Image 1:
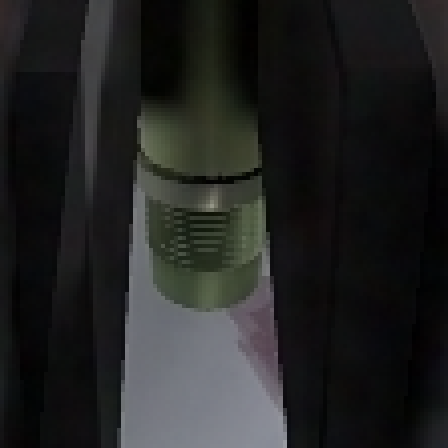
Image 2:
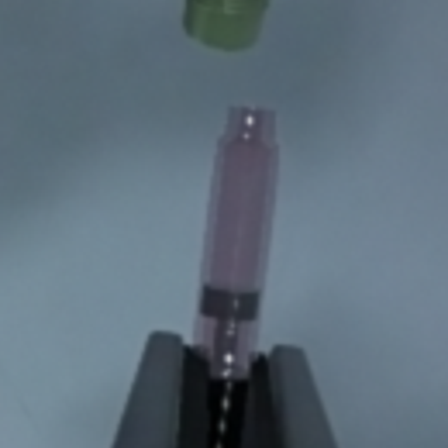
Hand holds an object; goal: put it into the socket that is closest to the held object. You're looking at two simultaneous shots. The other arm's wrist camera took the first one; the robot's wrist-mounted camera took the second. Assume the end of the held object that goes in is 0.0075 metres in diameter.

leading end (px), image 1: (256, 299)
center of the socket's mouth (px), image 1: (206, 280)
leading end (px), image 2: (253, 107)
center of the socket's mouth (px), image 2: (221, 33)
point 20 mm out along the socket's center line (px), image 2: (195, 193)
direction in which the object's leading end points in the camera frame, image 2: [0.12, -0.95, -0.29]
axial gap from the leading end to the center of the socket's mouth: 0.56 cm
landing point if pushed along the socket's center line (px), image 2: (262, 58)
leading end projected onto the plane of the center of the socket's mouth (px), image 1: (258, 245)
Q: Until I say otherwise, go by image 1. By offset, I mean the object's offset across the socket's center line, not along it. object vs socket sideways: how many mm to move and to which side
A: 4.0 mm, left
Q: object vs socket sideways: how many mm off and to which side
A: 4.0 mm, right
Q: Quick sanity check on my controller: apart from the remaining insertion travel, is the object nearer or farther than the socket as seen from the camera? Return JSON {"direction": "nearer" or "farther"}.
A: {"direction": "farther"}
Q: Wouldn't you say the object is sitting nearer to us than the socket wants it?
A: No
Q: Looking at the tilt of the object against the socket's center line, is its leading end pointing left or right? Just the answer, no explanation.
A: left
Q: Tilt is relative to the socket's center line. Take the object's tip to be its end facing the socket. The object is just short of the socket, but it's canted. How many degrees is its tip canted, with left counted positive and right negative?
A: +26.4°
